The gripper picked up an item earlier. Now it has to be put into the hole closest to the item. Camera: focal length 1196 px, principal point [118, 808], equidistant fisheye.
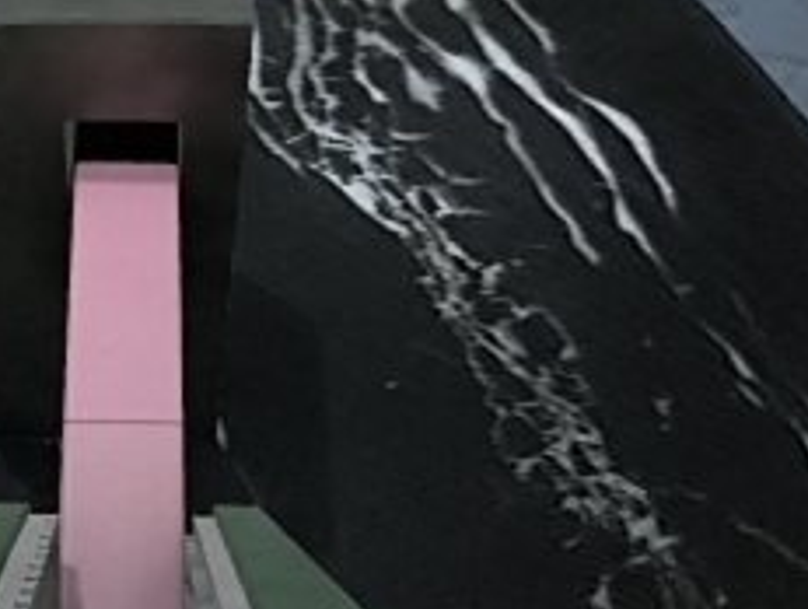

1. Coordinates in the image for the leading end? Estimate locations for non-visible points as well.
[126, 195]

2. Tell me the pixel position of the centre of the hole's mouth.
[123, 162]

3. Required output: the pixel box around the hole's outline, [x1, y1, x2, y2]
[63, 120, 182, 201]

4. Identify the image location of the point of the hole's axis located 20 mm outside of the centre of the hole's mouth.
[119, 268]

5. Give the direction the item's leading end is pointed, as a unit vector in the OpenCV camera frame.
[0.01, -0.96, 0.28]

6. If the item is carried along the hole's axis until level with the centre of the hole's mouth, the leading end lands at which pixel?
[126, 187]

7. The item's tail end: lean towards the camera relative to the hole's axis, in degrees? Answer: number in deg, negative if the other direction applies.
-1

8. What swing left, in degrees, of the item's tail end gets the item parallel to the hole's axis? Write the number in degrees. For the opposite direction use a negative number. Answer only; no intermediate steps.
1

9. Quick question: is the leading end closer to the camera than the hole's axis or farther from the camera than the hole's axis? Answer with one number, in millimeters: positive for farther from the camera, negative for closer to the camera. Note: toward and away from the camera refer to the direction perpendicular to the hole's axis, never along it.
5
